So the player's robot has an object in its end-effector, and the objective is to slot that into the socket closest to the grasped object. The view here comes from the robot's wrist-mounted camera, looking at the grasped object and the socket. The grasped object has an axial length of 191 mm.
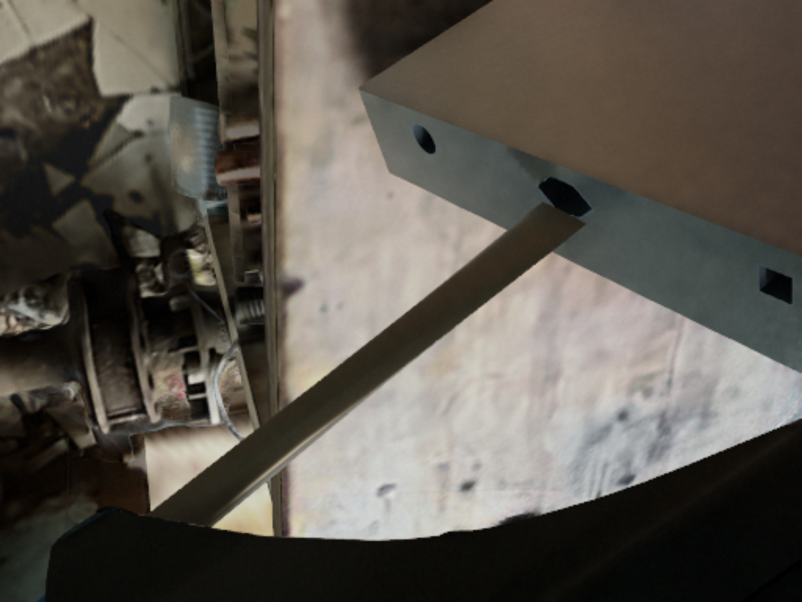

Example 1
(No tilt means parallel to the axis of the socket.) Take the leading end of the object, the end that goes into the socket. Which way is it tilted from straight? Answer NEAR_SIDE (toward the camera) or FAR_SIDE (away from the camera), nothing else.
NEAR_SIDE
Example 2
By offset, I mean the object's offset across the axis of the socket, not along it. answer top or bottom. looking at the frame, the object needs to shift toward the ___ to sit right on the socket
top
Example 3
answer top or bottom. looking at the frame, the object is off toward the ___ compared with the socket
bottom
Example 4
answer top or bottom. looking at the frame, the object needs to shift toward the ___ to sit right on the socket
top
